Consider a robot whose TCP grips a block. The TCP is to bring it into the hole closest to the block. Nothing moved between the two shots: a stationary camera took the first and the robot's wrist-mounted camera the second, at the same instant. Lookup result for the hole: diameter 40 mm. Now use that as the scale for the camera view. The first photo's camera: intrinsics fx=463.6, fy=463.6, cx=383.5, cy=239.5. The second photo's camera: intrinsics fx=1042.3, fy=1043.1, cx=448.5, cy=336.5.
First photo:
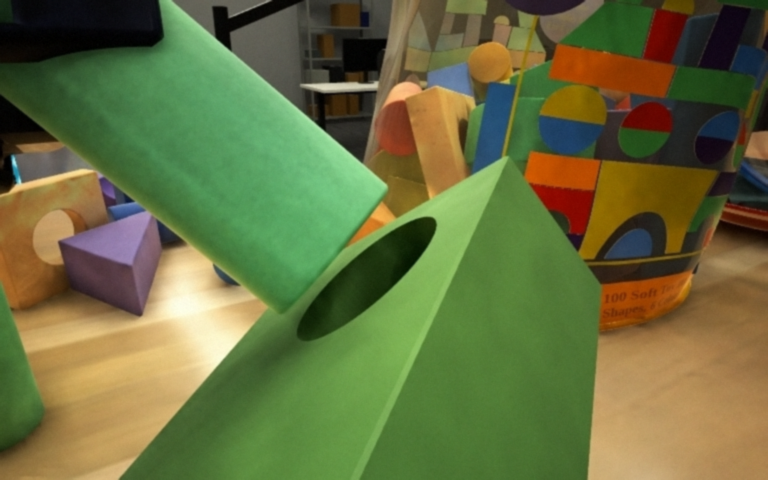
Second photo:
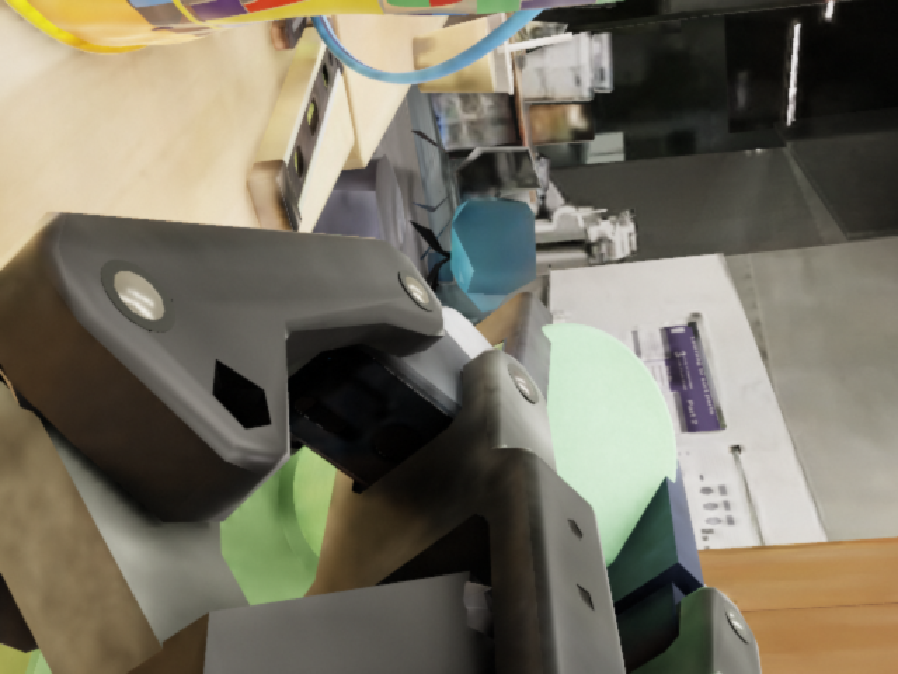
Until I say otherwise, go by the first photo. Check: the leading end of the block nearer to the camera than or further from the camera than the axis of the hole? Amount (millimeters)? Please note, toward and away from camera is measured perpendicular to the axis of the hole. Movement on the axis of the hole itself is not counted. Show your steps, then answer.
The first photo: leading end at (336, 251), hole at (364, 274)
The second photo: leading end at (374, 492), hole at (358, 495)
Let g be the gap along the axis, d the offset away from the first photo's camera, and s the offset to the right in the first photo
s ≈ -1.4 mm
In the first photo it looks 8.2 mm out along the axis: 0.97 g + 0.26 d = 8.2
In the second photo it looks -0.4 mm across the axis (down is positive): -0.91 d - 0.41 s = -0.4
Solving: g = 8.2 mm, d = 1.1 mm
=> Further, 1.1 mm
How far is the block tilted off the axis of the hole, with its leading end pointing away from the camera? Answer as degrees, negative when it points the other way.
-7
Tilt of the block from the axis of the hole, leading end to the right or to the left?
Right
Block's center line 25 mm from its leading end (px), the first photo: (248, 177)
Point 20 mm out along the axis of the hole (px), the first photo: (306, 207)
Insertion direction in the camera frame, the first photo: [0.62, 0.75, 0.23]
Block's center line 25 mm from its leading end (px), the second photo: (433, 478)
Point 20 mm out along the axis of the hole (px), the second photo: (417, 489)
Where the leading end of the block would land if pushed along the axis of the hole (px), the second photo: (351, 494)
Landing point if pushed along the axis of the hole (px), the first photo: (359, 277)
